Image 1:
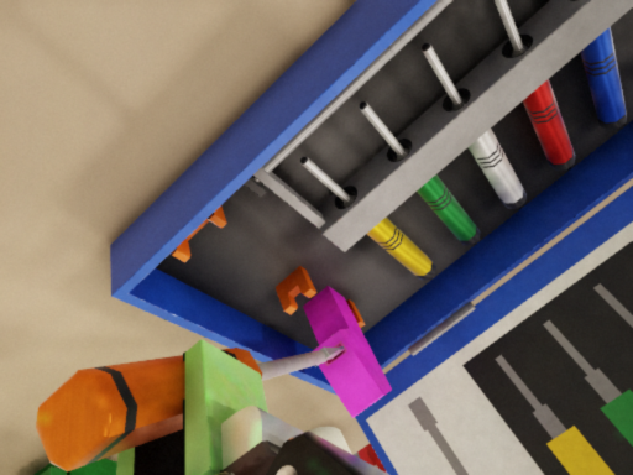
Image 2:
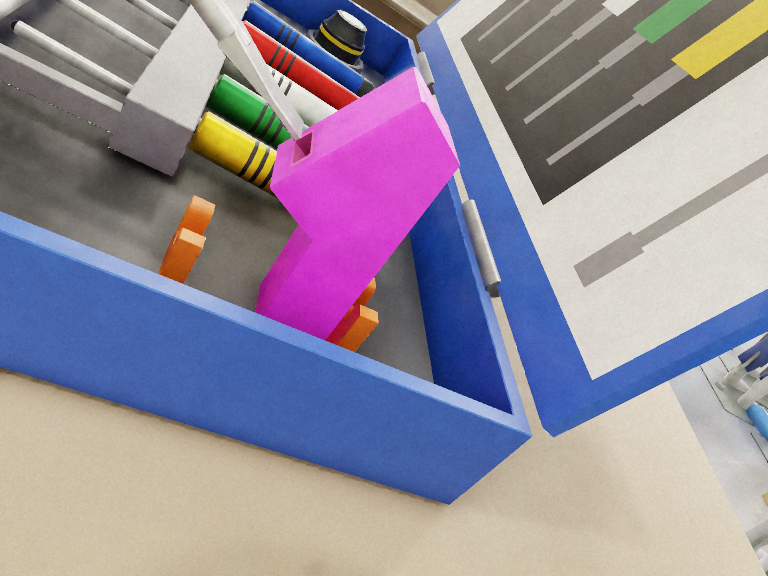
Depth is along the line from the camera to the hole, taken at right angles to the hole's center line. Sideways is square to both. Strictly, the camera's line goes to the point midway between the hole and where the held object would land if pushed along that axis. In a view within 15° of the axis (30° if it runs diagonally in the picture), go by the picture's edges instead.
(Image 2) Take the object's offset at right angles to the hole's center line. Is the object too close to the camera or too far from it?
Too far

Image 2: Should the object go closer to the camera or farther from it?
Closer

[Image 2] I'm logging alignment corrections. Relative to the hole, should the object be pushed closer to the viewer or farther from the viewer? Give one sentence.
It should be pushed closer to the viewer.

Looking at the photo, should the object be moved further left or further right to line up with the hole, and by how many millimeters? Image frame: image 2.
Further left, 1.5 mm

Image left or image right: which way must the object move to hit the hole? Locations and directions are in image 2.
Image left

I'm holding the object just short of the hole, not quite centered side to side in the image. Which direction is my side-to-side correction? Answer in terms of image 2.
Leftward.
